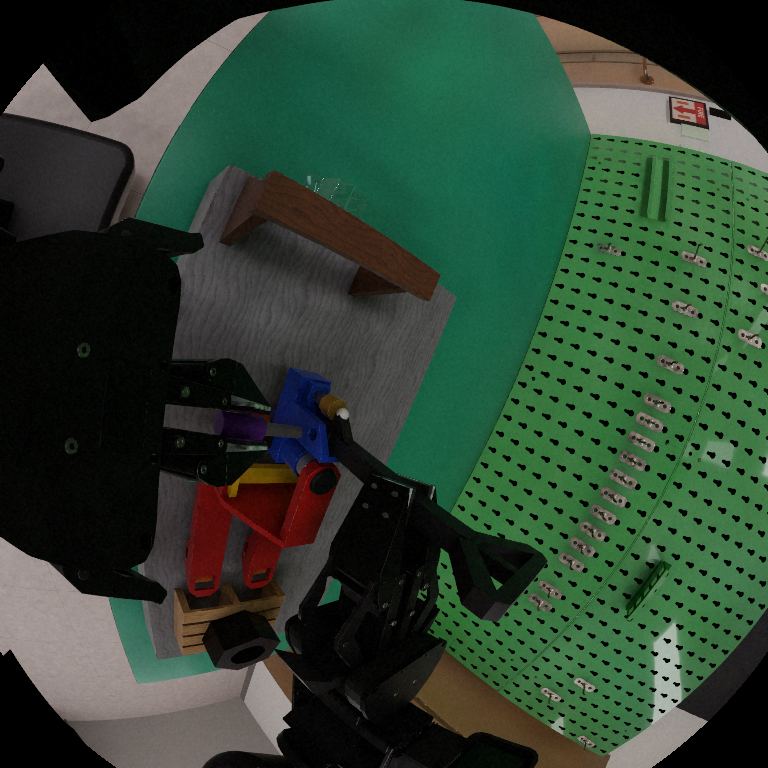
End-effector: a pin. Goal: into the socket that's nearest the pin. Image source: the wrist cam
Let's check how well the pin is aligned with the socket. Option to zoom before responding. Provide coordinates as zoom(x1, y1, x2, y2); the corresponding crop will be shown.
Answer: zoom(220, 400, 320, 500)
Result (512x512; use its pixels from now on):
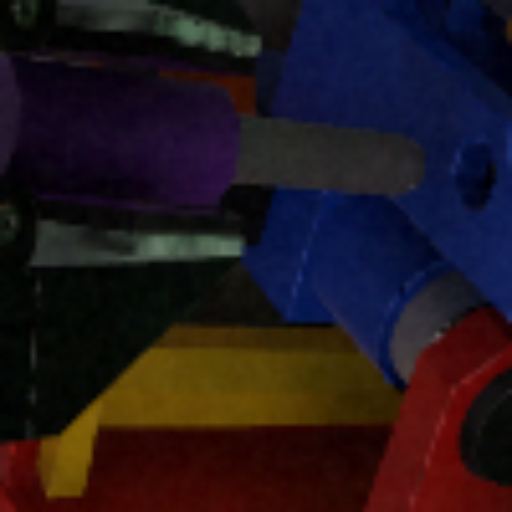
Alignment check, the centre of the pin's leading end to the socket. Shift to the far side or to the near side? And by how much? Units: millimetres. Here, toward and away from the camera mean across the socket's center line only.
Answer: Near side, 7.3 mm
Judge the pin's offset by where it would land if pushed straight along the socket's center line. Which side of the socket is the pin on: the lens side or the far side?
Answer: the far side
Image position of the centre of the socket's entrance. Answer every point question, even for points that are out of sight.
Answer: (472, 174)
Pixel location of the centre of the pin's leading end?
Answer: (412, 166)
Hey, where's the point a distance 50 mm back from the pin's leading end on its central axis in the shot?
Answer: (58, 128)
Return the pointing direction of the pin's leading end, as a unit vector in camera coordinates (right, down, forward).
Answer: [0.61, 0.17, 0.77]
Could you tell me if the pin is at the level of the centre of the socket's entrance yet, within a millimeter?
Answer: No
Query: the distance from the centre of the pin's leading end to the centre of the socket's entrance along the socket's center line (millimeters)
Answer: 4.5 mm
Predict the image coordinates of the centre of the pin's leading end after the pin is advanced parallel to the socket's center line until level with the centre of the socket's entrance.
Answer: (441, 168)
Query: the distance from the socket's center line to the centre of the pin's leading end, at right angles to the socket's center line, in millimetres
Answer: 7.3 mm
